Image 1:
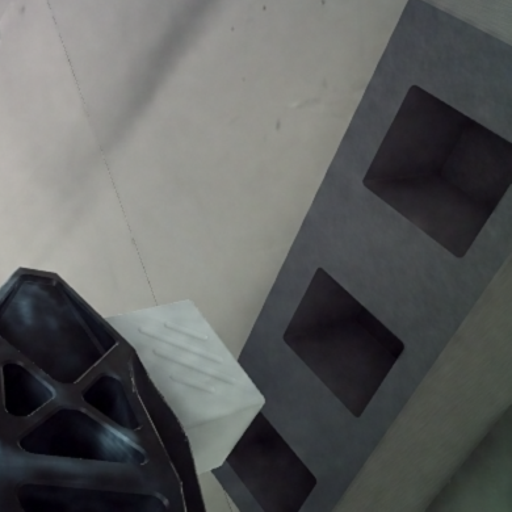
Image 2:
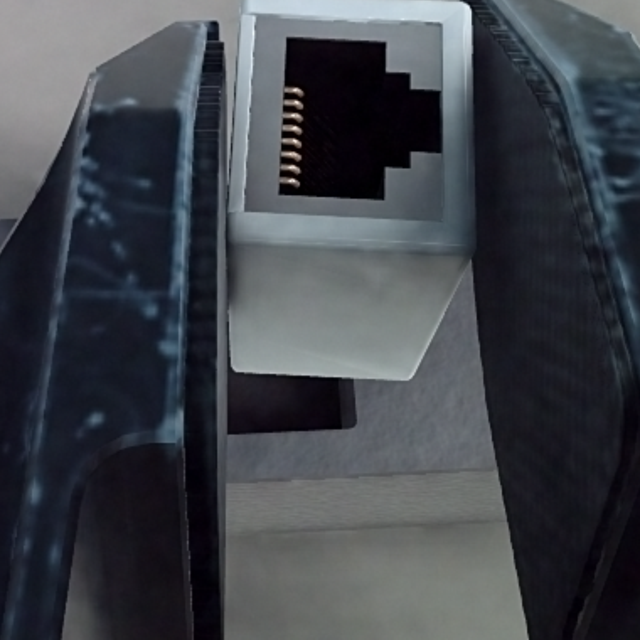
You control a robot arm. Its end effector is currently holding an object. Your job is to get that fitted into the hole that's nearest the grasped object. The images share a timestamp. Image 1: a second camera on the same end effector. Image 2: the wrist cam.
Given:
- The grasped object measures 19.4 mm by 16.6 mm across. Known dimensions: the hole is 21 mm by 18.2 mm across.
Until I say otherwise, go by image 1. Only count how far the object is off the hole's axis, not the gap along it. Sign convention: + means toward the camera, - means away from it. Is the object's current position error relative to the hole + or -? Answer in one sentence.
The error is +.

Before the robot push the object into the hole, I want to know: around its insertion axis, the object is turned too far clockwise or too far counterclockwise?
Too far clockwise

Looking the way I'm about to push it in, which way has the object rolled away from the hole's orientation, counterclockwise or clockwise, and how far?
Clockwise, 5.7°.
